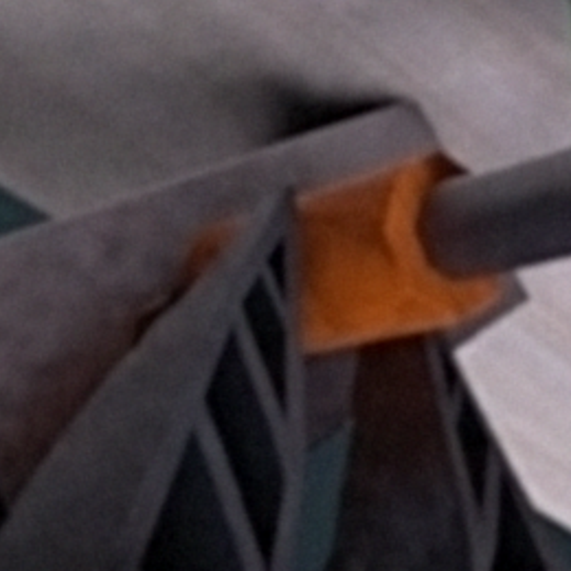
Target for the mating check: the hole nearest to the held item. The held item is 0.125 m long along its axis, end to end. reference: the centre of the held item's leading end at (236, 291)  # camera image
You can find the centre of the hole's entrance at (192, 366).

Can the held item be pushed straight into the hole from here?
Not yet. Swing the held item's tail end 10 deg toward the top of the picture and 12 deg further from the camera, pivoting on its leading end. Shift the held item 5.0 mm toward the bottom of the picture and 9.1 mm nearer to the camera. Then slide it straight in.
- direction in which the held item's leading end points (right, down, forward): [-0.63, 0.31, 0.71]
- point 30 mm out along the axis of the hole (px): (361, 265)
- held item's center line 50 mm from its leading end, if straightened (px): (534, 103)
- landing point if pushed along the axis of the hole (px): (217, 303)
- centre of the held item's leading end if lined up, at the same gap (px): (213, 354)
